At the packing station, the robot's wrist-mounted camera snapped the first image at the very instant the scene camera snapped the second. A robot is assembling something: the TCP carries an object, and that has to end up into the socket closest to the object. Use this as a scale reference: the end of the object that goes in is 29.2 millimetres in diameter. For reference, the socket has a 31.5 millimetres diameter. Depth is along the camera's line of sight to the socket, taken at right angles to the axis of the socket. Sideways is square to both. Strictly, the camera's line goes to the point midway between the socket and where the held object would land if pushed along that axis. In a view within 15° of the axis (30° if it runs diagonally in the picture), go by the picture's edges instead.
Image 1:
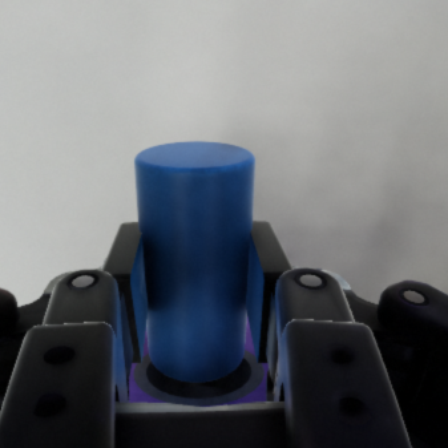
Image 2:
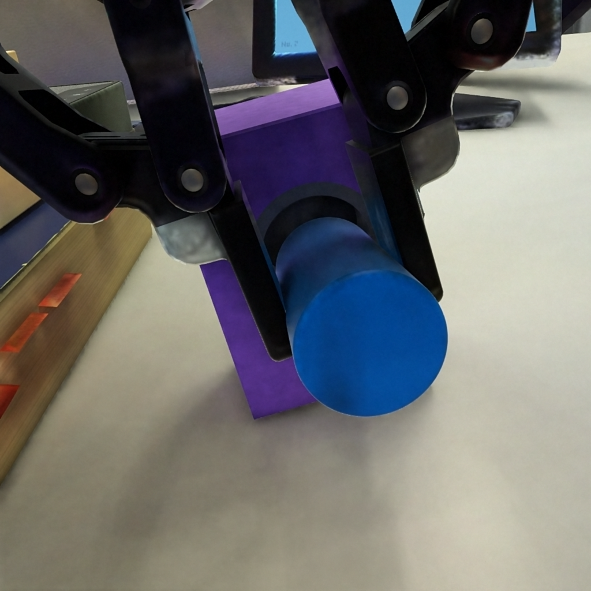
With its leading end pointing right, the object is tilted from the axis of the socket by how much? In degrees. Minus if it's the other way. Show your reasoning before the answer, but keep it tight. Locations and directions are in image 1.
Leading end at (196, 351)
50 mm back along its center line: (195, 193)
If it were straight, that would be at (193, 184)
The difference has a component of 1.6 px right
At about 3.88 px/mm, that's 1.6 / 3.88 = 0.4 mm
Its back end leans asin(0.4 / 50) = 0° that way
So: 0
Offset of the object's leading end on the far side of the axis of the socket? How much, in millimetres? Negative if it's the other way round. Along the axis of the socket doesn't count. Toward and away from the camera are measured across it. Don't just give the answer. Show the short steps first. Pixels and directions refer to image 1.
Image 1: leading end at (196, 351), socket at (198, 369)
Image 2: leading end at (326, 267), socket at (317, 248)
Let g be the gap along the axis, d the offset away from image 1's camera, and s the offset to the right in image 1
s ≈ -0.6 mm
In image 1 it looks 5.5 mm out along the axis: 0.87 g + 0.49 d = 5.5
In image 2 it looks 6.0 mm out along the axis: 0.44 g + 0.89 d - 0.11 s = 6.0
Solving: g = 3.6 mm, d = 4.9 mm
So: +4.9
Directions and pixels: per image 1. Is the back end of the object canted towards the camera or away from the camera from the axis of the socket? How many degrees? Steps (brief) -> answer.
If it were straight, the object would be seen about 63° from end-on
It's seen about 51° from end-on
Its back end leans 63 - 51 = 12° towards the camera, so its leading end points away from the camera
So: 12° towards
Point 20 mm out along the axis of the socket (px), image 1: (197, 307)
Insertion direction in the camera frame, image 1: [0.03, 0.92, 0.40]
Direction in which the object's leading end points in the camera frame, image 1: [0.02, 0.81, 0.58]
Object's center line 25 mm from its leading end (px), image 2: (340, 292)
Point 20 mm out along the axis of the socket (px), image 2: (332, 279)
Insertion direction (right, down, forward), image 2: [-0.16, -0.46, 0.87]
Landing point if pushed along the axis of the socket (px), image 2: (324, 262)
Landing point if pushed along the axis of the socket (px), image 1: (196, 361)
